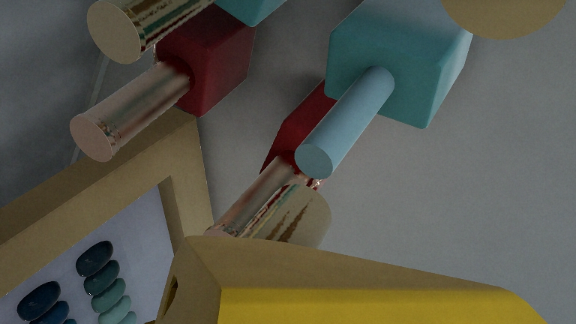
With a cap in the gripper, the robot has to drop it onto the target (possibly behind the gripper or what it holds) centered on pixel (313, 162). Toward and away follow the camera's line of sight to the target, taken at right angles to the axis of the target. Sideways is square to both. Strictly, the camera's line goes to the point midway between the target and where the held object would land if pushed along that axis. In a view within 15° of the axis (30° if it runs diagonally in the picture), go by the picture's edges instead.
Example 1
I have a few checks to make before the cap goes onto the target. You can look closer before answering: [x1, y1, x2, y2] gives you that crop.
[210, 110, 400, 300]
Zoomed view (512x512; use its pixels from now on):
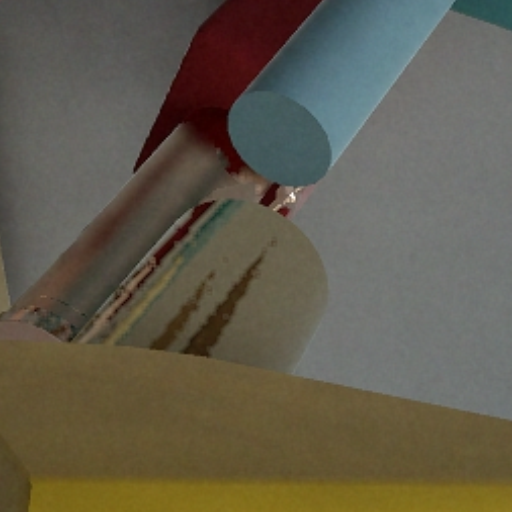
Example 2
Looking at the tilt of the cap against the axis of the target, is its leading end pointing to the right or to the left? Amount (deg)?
left, 1°
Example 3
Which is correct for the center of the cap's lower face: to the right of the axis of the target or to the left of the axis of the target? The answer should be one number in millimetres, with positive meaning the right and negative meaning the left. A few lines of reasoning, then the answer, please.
Leading end at x=244, y=278, target at x=279, y=139
Gap along the axis ≈ 16.4 mm
Pushed straight on, it lands at x=342, y=147
Its miss has a component of 54.3 px to the right
Scale that way ≈ 12.68 px/mm
Offset = 54.3 / 12.68 = 4.3 mm
Answer: 4.3
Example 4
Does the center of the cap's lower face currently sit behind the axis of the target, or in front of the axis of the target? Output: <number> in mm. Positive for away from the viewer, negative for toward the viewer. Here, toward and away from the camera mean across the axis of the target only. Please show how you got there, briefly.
Leading end at x=244, y=278, target at x=279, y=139
Gap along the axis ≈ 16.4 mm
Pushed straight on, it lands at x=342, y=147
Its miss has a component of 32.6 px toward the viewer
Scale that way ≈ 8.93 px/mm
Offset = 32.6 / 8.93 = 3.7 mm
Answer: -3.7
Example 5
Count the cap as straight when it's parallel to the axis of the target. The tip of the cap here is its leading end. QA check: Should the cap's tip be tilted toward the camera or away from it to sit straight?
The tip should be tilted 14° toward the camera.
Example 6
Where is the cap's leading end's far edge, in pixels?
x=200, y=332
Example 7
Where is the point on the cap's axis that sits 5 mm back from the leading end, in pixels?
x=218, y=314
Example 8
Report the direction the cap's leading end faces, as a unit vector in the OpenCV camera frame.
[0.36, -0.41, 0.84]
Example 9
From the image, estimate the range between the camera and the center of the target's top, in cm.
11.9 cm
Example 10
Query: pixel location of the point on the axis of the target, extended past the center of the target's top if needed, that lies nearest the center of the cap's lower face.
x=177, y=266
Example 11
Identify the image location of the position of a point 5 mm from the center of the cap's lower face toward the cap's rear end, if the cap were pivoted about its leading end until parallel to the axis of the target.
x=210, y=323
